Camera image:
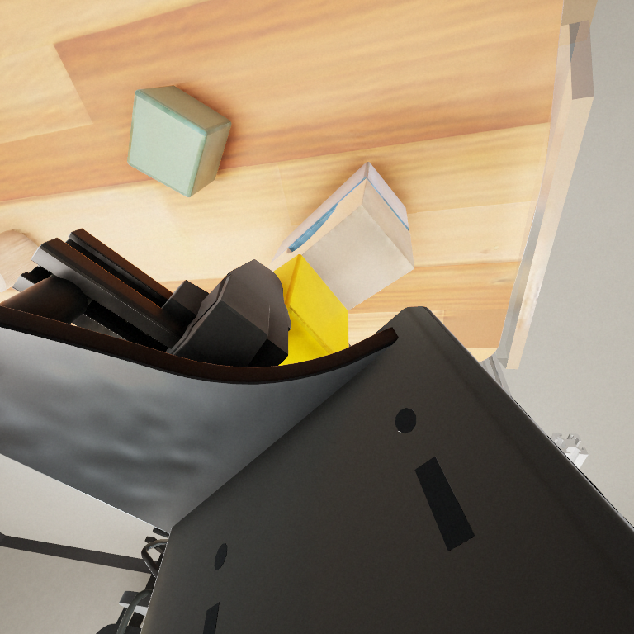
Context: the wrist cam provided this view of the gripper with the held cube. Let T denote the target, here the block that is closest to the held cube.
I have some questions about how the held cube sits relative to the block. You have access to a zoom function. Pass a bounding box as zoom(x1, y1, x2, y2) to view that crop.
zoom(130, 100, 470, 440)
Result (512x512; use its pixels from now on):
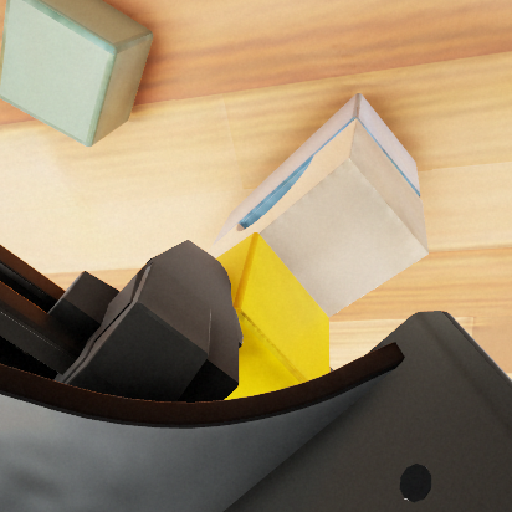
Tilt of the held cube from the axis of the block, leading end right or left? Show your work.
Leading end at (248, 304)
10 mm back along its center line: (242, 330)
If it were straight, that would be at (238, 331)
The difference has a component of 3.7 px right
At about 4.56 px/mm, that's 3.7 / 4.56 = 0.8 mm
Its back end leans asin(0.8 / 10) = 5° that way, so its leading end points left
Final answer: Left
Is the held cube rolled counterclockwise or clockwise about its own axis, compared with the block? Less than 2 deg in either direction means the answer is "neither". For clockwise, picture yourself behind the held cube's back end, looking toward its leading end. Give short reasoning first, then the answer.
Across its leading end, its midline runs from (208, 261) to (283, 343)
Matched to the block, that would run from (203, 265) to (289, 340)
So it's rolled about 7° clockwise
Final answer: Clockwise
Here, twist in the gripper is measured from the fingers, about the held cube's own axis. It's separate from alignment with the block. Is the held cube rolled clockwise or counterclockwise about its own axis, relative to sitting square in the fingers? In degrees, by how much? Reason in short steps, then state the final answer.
Across its leading end, its midline runs from (208, 261) to (283, 343)
Square in the fingers, that would run from (202, 266) to (289, 339)
So it's rolled about 8° clockwise
Final answer: Clockwise, 8 deg
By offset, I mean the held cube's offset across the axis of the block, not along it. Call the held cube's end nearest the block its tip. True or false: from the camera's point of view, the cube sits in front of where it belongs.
False
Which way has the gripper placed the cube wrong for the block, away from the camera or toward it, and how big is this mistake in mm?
Away from the camera, 2.4 mm.
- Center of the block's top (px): (292, 280)
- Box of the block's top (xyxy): [176, 157, 430, 367]
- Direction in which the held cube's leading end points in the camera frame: [0.07, -0.60, 0.80]
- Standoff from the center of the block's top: 12.1 mm
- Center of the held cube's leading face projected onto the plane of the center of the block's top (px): (258, 277)
